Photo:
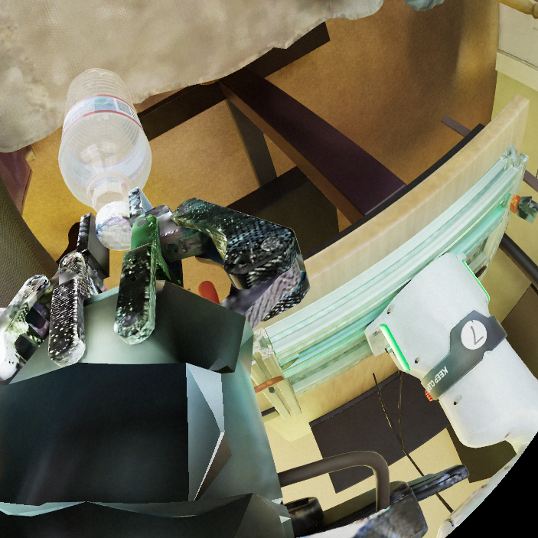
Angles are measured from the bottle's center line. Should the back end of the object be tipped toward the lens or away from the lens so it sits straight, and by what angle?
Away from the lens, 6°

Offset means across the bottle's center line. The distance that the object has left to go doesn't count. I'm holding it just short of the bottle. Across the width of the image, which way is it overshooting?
To the right.

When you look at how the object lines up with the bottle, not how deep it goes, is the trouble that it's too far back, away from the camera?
Yes

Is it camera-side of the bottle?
No.

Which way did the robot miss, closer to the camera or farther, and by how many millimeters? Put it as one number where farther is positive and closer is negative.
+3.8 mm
